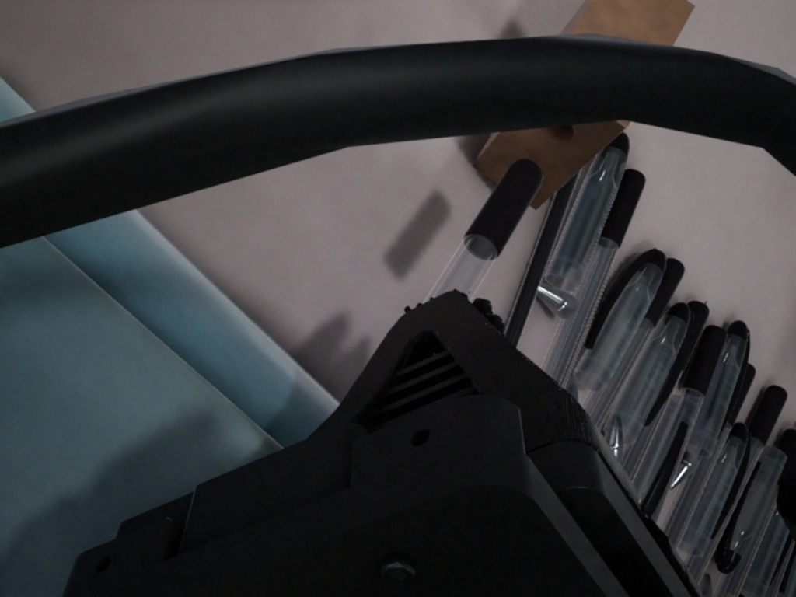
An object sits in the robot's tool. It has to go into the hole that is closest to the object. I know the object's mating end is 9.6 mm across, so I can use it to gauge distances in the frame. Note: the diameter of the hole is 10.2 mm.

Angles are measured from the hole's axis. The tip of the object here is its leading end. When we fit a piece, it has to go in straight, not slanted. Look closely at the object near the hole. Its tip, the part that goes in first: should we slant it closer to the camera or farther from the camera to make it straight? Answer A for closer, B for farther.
A

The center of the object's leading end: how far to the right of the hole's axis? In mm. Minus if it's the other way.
-0.3
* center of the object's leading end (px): (528, 170)
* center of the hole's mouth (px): (555, 127)
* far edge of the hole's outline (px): (549, 137)
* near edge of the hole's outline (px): (561, 116)
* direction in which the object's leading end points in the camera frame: [0.47, -0.72, 0.51]
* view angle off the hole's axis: 54 deg
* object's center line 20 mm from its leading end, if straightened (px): (492, 229)
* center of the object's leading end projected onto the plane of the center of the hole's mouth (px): (555, 125)
